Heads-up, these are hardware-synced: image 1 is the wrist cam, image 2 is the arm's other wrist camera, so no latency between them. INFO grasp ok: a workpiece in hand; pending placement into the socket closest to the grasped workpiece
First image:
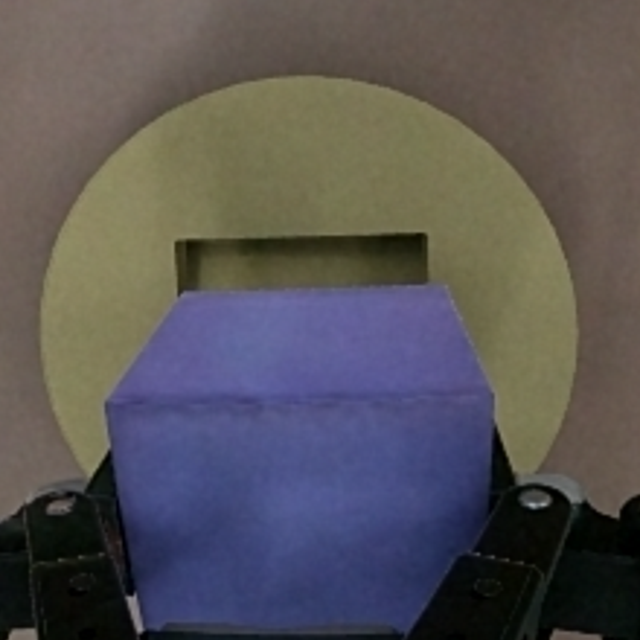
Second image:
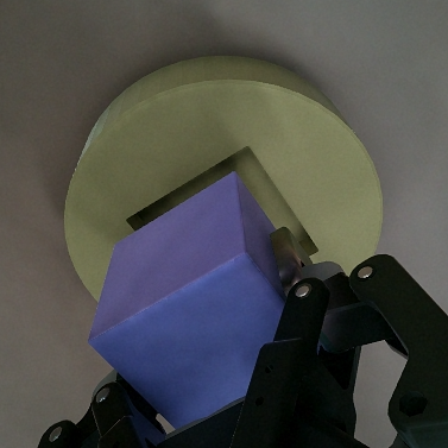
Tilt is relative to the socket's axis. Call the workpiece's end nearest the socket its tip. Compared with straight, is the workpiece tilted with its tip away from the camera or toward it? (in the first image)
It's tilted with its tip toward the camera.

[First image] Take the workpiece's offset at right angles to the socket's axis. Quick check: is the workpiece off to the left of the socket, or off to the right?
It's off to the right.

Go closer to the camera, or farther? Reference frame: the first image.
Closer.
